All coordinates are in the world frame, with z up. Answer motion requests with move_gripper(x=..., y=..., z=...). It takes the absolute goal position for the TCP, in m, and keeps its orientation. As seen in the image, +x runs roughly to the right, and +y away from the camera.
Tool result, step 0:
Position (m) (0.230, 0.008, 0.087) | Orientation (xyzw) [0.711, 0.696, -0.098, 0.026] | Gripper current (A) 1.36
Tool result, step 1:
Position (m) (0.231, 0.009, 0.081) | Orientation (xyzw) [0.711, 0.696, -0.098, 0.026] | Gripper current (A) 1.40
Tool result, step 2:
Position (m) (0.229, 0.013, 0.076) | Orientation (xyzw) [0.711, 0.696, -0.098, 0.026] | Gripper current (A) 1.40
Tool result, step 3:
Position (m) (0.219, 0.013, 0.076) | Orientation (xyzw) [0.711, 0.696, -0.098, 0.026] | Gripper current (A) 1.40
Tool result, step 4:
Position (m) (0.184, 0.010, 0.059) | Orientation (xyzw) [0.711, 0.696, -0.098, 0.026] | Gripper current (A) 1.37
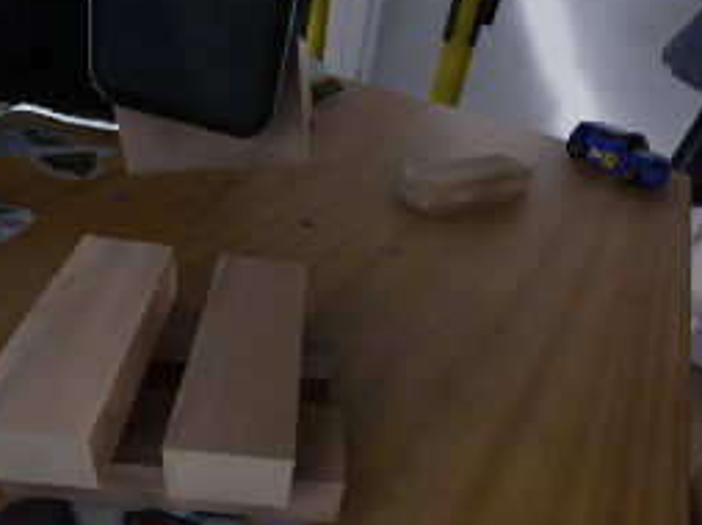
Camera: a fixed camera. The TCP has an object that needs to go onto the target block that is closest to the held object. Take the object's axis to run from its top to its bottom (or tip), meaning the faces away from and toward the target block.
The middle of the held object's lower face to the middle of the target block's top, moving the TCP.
move_gripper(x=0.187, y=0.001, z=0.019)
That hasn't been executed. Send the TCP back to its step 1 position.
move_gripper(x=0.231, y=0.009, z=0.081)
